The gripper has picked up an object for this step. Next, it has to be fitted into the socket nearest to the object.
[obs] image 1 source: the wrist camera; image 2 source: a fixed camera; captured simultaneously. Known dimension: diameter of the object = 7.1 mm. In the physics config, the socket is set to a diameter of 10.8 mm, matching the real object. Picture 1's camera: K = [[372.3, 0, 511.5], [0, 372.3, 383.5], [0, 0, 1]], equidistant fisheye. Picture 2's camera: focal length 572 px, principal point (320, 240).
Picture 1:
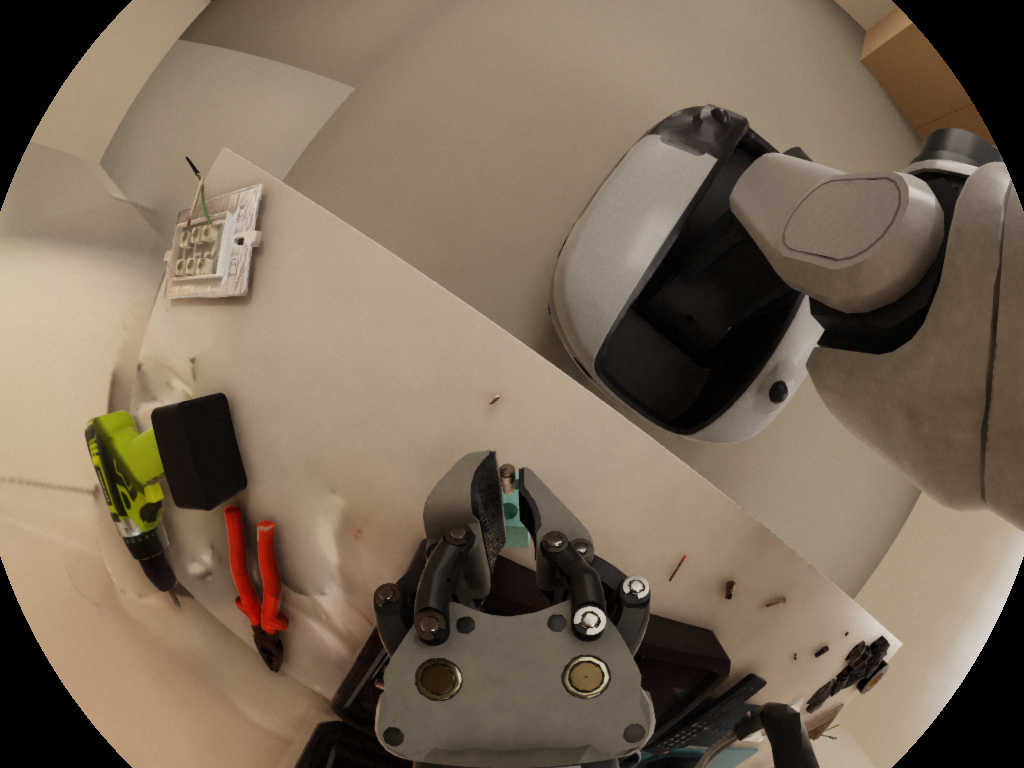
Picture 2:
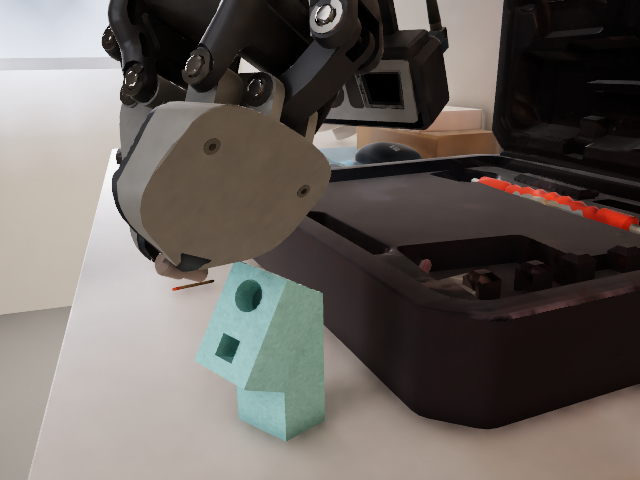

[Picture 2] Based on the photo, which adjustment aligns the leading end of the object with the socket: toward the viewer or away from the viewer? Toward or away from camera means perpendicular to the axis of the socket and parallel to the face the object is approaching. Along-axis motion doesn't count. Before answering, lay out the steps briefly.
Picture 2: leading end at (202, 273), socket at (248, 295)
Picture 1: leading end at (508, 490), socket at (507, 511)
Let g be the gap along the axis, d the offset away from picture 2's camera, and s the offset downward in picture 2
s ≈ -2.6 mm
In picture 2 it looks 14.9 mm out along the axis: 0.62 g + 0.79 d + 0.01 s = 14.9
In picture 1 it looks 1.9 mm across the axis (right is positive): 0.99 d + 0.13 s = 1.9
Solving: g = 21.2 mm, d = 2.3 mm
Final answer: toward
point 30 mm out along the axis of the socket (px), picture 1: (502, 475)
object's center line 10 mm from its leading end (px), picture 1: (507, 477)
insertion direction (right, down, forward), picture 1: [0.06, 0.80, 0.59]
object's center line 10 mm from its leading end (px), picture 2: (178, 266)
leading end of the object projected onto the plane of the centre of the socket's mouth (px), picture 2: (245, 286)
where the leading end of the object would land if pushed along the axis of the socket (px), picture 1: (511, 515)
